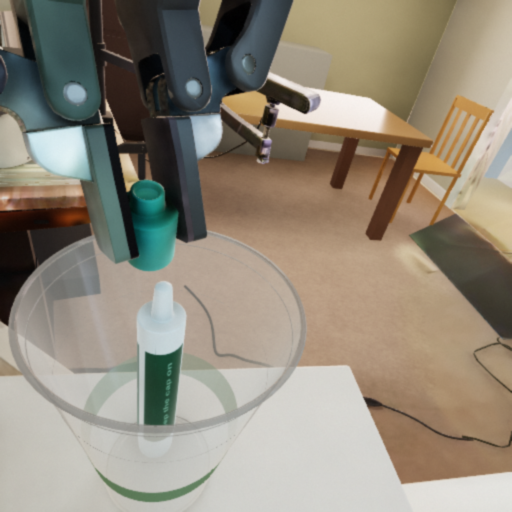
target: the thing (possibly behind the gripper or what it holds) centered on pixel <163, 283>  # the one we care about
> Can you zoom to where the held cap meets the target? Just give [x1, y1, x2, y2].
[90, 160, 270, 340]
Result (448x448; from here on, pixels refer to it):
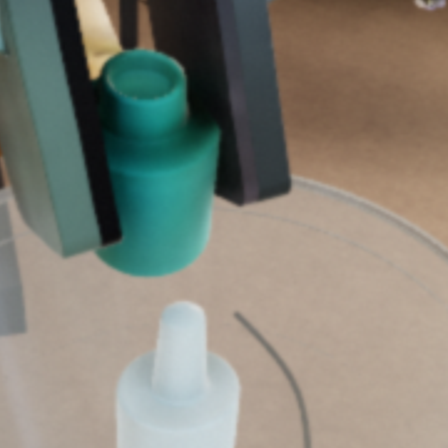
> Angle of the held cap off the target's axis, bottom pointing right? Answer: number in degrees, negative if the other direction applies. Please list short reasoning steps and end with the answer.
Bottom at (147, 228)
20 mm back along its center line: (144, 122)
If it were straight, that would be at (151, 102)
The difference has a component of 5.0 px left
At about 8.25 px/mm, that's 5.0 / 8.25 = 0.6 mm
Its upper end leans asin(0.6 / 20) = 2° that way, so its bottom points right
Answer: 2
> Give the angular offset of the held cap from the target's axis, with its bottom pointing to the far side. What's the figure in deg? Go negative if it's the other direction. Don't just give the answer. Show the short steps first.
If it were straight, the held cap would be seen about 54° from end-on
It's seen about 41° from end-on
Its upper end leans 54 - 41 = 13° to the near side, so its bottom points to the far side
Answer: 13
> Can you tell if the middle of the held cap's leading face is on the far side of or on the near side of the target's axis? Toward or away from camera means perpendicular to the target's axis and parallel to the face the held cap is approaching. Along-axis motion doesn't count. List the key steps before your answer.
Bottom at (147, 228), target at (183, 307)
Gap along the axis ≈ 7.9 mm
Pushed straight on, it lands at (146, 273)
Its miss has a component of 33.4 px to the far side
Scale that way ≈ 4.47 px/mm
Offset = 33.4 / 4.47 = 7.5 mm
Answer: far side
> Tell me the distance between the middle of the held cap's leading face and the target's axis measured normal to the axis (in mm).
9.2 mm
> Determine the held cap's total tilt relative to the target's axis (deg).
13°
